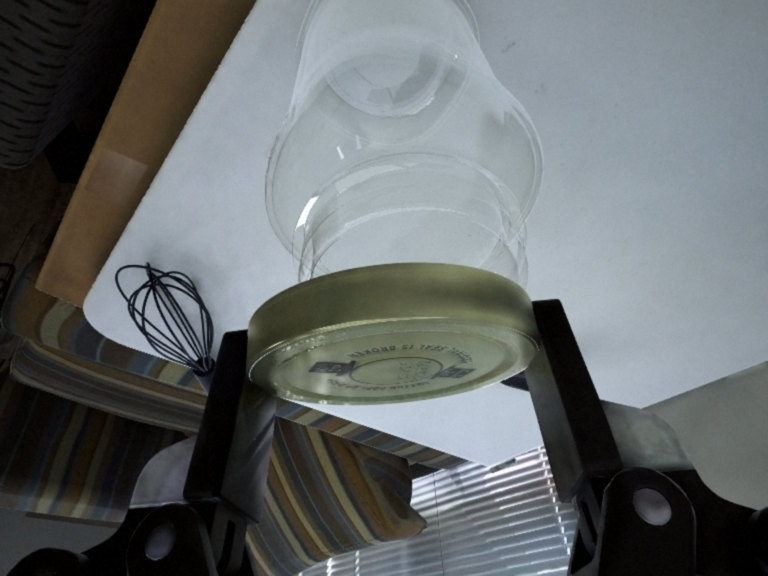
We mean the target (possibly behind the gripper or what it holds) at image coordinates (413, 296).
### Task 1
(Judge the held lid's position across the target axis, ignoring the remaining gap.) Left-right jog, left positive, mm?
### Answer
-6 mm
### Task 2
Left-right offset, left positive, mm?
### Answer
6 mm
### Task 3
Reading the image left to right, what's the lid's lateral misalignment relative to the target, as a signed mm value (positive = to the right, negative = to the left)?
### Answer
-6 mm
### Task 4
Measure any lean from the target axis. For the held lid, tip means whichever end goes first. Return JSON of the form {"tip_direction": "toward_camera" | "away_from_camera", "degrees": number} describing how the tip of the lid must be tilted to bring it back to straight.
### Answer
{"tip_direction": "away_from_camera", "degrees": 15}
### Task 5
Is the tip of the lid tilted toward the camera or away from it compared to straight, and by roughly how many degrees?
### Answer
Toward the camera, 15°
